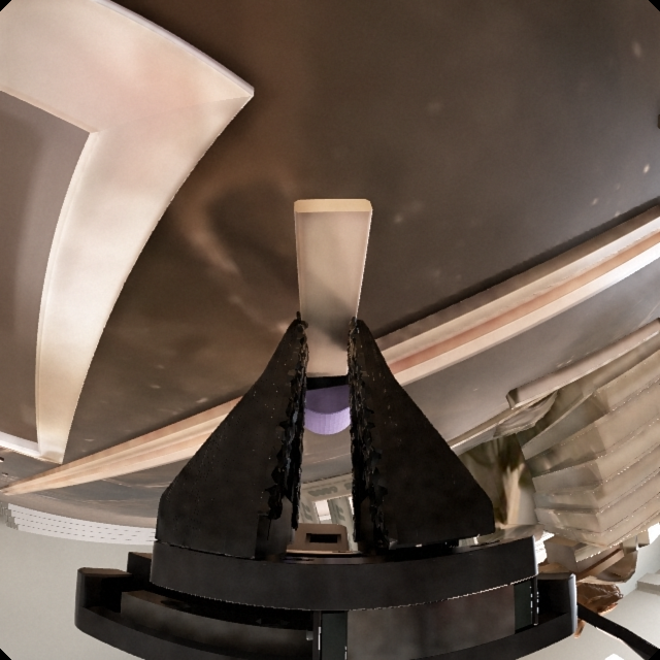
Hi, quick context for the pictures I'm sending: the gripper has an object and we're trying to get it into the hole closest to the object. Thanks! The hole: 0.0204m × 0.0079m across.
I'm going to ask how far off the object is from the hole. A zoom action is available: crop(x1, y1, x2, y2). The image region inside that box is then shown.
crop(230, 250, 390, 410)
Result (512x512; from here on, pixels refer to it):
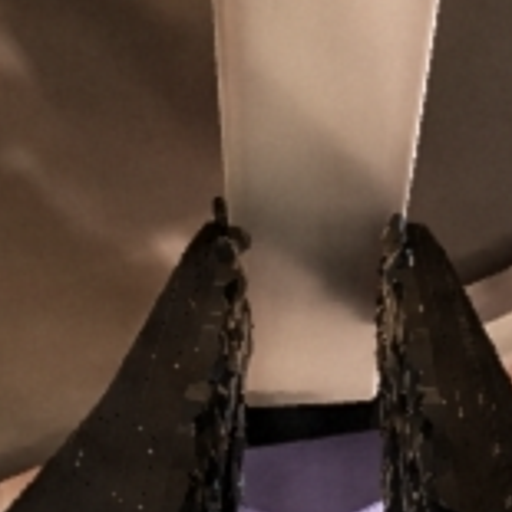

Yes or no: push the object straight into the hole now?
No. Twist the object 5.7° counterclockwise, as seen from its tail end. Then guide it straight in.

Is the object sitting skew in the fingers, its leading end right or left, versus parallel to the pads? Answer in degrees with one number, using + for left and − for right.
1.0

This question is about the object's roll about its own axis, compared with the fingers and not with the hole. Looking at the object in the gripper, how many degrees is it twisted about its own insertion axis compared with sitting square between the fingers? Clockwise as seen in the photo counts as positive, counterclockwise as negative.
-4.9°

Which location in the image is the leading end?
(308, 385)

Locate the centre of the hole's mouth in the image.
(310, 413)

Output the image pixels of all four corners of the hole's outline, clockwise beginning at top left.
(234, 398), (374, 378), (386, 426), (242, 448)

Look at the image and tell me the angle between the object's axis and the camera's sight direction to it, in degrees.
28.0

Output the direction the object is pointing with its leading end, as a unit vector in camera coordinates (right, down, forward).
[-0.03, 0.58, 0.82]

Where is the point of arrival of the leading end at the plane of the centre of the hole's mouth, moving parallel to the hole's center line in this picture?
(307, 411)
